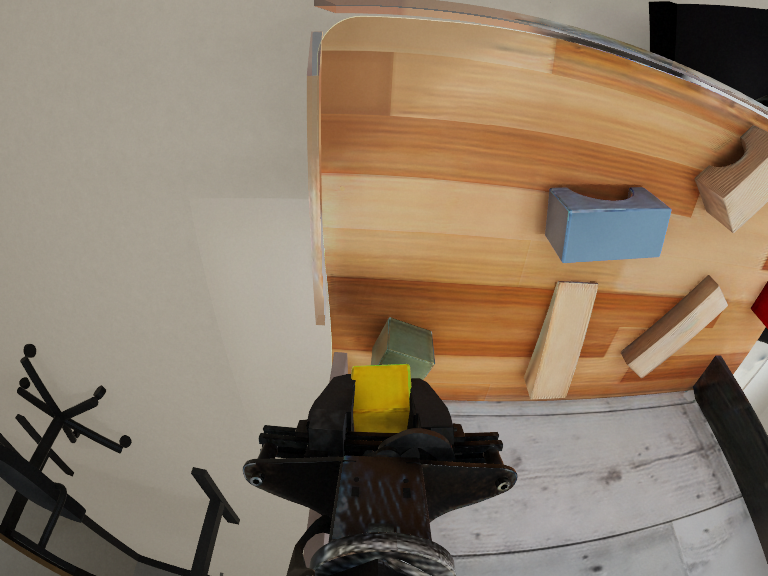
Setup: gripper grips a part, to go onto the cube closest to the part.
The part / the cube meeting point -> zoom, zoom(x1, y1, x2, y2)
zoom(270, 270, 460, 460)
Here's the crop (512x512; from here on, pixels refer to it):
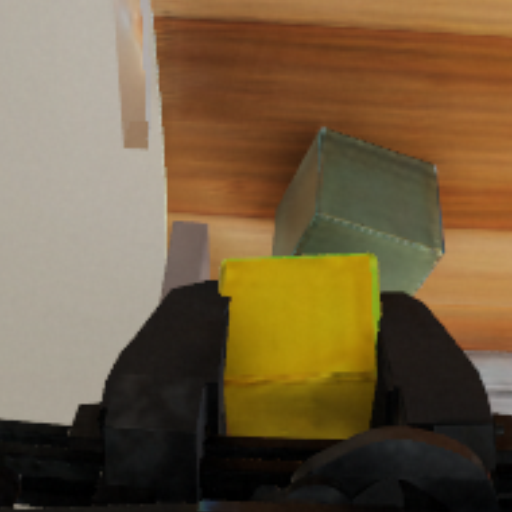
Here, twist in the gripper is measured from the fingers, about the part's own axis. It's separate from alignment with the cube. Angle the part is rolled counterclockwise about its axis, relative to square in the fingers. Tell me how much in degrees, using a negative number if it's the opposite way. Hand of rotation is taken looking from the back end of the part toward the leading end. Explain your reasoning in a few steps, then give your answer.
Across its leading end, its midline runs from (228, 305) to (378, 299)
Square in the fingers, that would run from (228, 300) to (378, 304)
So it's rolled about 6° counterclockwise
Answer: 6
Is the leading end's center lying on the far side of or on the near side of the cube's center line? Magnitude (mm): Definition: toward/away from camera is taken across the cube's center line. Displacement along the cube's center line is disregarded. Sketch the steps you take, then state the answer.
Leading end at (303, 303), cube at (354, 277)
Gap along the axis ≈ 21.6 mm
Pushed straight on, it lands at (306, 224)
Its miss has a component of 52.9 px to the near side
Scale that way ≈ 3.21 px/mm
Offset = 52.9 / 3.21 = 16.5 mm
Answer: Near side, 16.5 mm
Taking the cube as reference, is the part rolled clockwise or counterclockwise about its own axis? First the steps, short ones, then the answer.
Across its leading end, its midline runs from (228, 305) to (378, 299)
Matched to the cube, that would run from (232, 283) to (371, 321)
So it's rolled about 26° counterclockwise
Answer: Counterclockwise
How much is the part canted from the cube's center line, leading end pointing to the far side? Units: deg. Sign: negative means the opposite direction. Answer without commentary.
0
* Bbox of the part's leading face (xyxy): [219, 248, 380, 350]
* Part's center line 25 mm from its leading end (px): (302, 409)
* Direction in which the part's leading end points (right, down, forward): [0.01, -0.59, 0.81]
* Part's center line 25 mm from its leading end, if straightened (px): (299, 409)
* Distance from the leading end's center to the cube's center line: 19.5 mm
